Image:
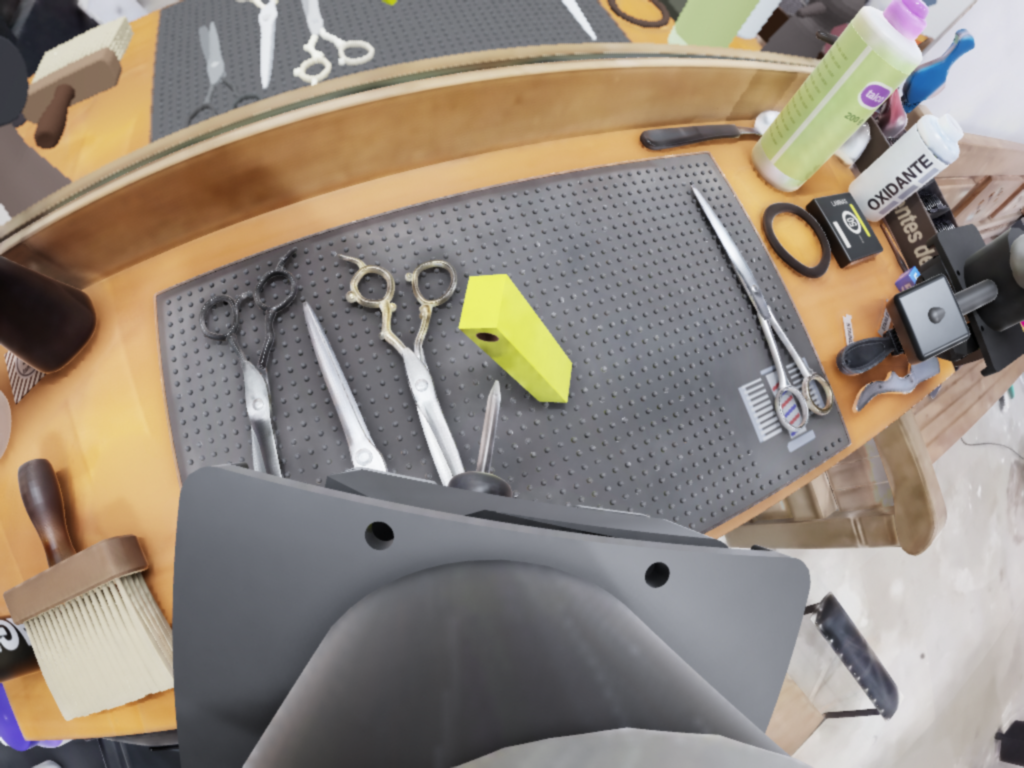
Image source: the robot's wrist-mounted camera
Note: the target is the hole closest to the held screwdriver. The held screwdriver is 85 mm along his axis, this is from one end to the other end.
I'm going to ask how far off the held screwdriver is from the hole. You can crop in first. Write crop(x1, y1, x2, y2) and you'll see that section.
crop(430, 310, 600, 480)
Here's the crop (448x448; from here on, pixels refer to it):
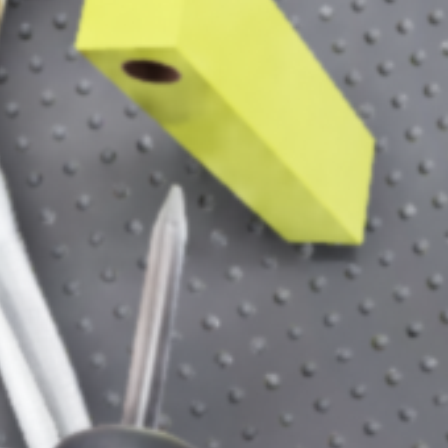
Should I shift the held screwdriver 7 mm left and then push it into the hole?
Not yet. Tilt the held screwdriver's rear end 8° farther from the camera, pivoting on its leading end. Then make that move, and slide it straight in.
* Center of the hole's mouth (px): [151, 71]
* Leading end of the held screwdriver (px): [176, 187]
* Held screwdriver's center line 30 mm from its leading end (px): [145, 385]
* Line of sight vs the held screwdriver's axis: 65°
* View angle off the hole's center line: 69°
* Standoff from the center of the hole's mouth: 17 mm
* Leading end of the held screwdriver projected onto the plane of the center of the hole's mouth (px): [195, 80]
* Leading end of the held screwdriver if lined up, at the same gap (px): [131, 178]
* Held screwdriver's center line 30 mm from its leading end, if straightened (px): [142, 391]
